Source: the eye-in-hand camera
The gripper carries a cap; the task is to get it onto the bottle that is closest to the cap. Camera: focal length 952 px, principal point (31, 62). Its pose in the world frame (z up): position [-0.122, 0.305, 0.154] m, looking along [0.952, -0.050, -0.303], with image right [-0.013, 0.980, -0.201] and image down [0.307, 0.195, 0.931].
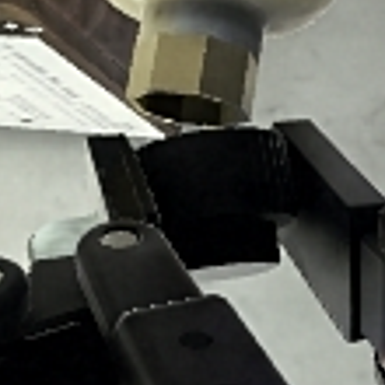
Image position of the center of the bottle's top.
(187, 109)

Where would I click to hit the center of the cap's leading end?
(202, 151)

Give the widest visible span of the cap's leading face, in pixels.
163

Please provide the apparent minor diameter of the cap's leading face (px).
41

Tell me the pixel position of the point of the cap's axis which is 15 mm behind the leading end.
(217, 238)

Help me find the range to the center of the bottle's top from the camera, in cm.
17.1 cm

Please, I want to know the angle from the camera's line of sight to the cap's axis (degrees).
75

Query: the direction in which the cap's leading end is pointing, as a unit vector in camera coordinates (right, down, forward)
[-0.10, -0.93, 0.36]

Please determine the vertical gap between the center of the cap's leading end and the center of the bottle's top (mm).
8.0

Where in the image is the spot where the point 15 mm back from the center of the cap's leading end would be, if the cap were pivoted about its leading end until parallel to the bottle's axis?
(189, 238)

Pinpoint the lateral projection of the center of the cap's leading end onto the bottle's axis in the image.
(180, 152)

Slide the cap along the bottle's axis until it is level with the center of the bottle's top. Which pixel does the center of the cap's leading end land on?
(209, 106)

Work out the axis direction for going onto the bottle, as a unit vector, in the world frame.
[0.00, 0.00, -1.00]

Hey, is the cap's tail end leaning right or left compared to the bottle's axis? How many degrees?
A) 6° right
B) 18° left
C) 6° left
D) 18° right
D

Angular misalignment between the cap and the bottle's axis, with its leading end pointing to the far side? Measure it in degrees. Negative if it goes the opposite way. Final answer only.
1

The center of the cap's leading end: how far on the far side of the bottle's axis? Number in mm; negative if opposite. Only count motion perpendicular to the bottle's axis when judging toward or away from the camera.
-3.7

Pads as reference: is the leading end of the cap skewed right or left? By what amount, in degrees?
0°
